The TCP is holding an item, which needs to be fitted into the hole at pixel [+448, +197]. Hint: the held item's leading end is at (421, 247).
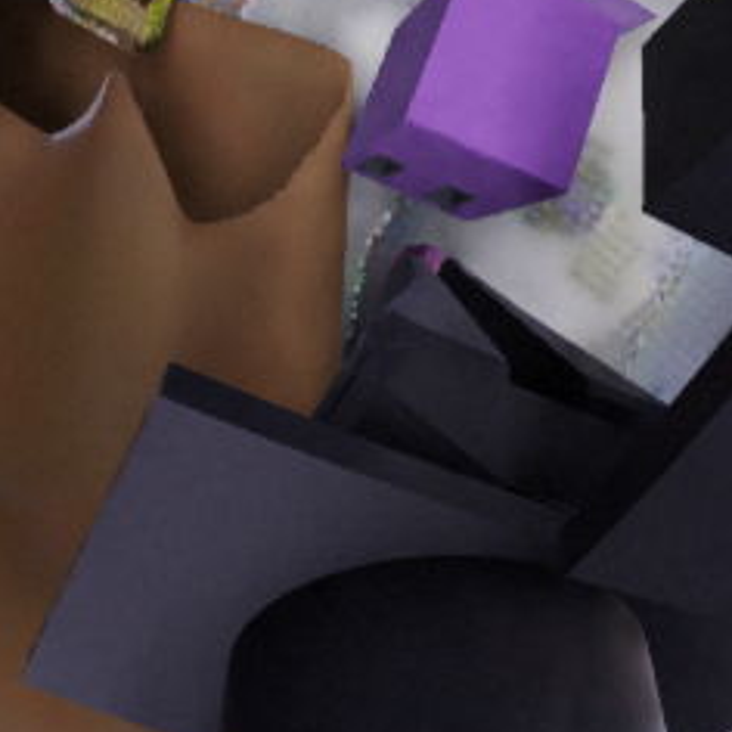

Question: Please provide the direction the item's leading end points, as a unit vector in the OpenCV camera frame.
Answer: [0.36, -0.91, 0.21]

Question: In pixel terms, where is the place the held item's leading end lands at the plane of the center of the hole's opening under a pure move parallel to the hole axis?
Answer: (438, 202)

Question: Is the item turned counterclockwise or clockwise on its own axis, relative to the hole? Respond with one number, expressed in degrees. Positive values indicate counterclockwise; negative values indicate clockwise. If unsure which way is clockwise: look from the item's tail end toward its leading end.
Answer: -8

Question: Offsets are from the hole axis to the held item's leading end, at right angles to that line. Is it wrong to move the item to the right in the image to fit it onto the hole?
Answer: No

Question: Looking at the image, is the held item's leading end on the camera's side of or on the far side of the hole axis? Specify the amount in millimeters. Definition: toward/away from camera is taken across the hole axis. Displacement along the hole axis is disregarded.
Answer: Hard to tell from this view: somewhere between 5.0 mm to the far side and 18.0 mm to the far side. A closer look or another angle would help.
